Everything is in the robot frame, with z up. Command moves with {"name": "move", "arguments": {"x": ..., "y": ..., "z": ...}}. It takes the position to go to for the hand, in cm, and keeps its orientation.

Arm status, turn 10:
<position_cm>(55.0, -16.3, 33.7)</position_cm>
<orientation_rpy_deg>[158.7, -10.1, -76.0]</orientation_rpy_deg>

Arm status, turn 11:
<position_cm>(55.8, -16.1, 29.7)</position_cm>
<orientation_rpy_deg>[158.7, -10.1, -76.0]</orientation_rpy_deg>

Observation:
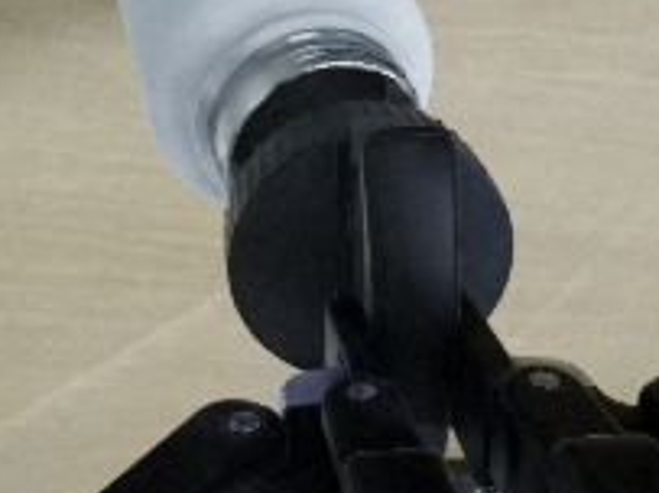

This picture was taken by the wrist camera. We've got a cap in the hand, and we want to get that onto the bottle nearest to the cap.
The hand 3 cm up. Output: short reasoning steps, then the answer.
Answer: Now at (55.8, -16.1, 29.7)
Move by (0.0, 0.0, 3.0)
x: 55.8 + 0.0 = 55.8
y: -16.1 + 0.0 = -16.1
z: 29.7 + 3.0 = 32.7
=> {"name": "move", "arguments": {"x": 55.8, "y": -16.1, "z": 32.7}}
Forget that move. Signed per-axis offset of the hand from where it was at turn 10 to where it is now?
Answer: (0.8, 0.2, -4.0)
